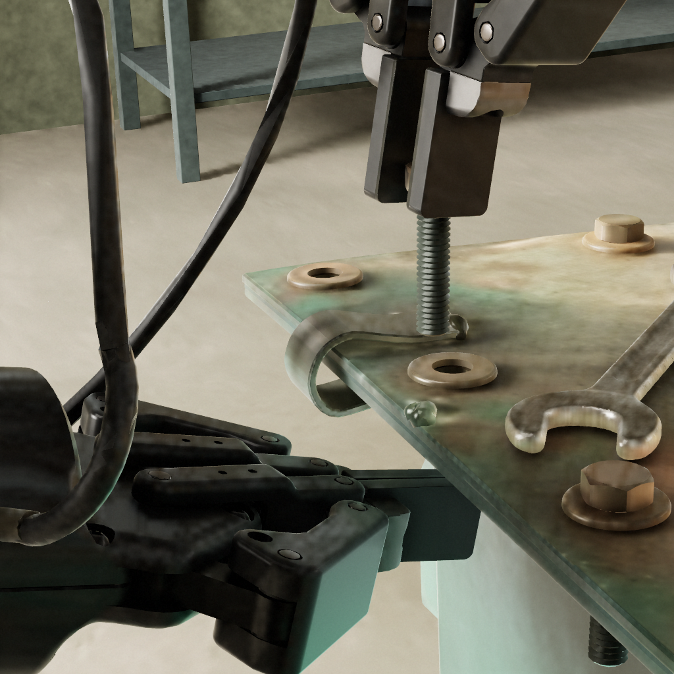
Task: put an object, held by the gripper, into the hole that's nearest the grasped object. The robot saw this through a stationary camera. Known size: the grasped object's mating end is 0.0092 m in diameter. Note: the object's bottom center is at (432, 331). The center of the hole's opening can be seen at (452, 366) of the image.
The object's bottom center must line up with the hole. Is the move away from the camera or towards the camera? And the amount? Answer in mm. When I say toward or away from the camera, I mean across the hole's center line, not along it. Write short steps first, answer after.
Bottom at (432, 331), hole at (452, 366)
Gap along the axis ≈ 7.0 mm
Pushed straight in, it lands at (432, 355)
Its miss has a component of 10.3 px away from the camera
Scale that way ≈ 1.27 px/mm
Offset = 10.3 / 1.27 = 8.1 mm
So: 8.1 mm towards
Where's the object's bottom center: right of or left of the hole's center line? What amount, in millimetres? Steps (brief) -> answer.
Bottom at (432, 331), hole at (452, 366)
Gap along the axis ≈ 7.0 mm
Pushed straight in, it lands at (432, 355)
Its miss has a component of 20.1 px left
Scale that way ≈ 3.71 px/mm
Offset = 20.1 / 3.71 = 5.4 mm
So: 5.4 mm left
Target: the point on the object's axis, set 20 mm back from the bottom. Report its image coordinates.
(433, 261)
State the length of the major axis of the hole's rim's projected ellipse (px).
42
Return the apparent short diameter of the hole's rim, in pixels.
14
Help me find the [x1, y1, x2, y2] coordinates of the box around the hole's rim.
[431, 359, 473, 373]
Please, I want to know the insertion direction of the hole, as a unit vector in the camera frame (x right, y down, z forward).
[0.00, 0.94, 0.33]
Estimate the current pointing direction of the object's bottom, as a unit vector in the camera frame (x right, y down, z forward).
[0.01, 0.94, 0.35]
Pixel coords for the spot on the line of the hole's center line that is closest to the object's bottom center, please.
(452, 342)
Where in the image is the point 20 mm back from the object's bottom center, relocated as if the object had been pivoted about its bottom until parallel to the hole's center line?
(433, 261)
